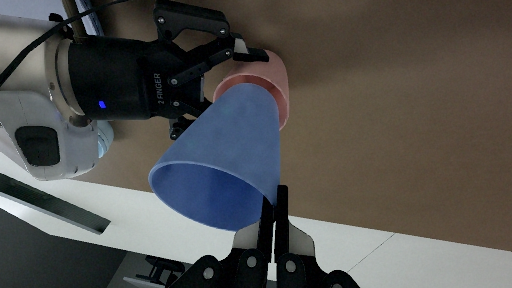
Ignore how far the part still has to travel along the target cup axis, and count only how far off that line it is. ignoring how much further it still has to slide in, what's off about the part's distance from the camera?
it's too close
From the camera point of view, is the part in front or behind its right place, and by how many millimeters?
In front, 5 mm
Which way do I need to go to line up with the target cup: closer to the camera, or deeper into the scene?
Deeper into the scene.
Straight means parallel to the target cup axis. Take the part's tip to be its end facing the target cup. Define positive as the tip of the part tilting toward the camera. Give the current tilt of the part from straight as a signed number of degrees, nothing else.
2
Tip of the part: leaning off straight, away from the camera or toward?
Toward
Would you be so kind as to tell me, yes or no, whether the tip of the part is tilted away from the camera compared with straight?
No
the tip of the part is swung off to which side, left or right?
right
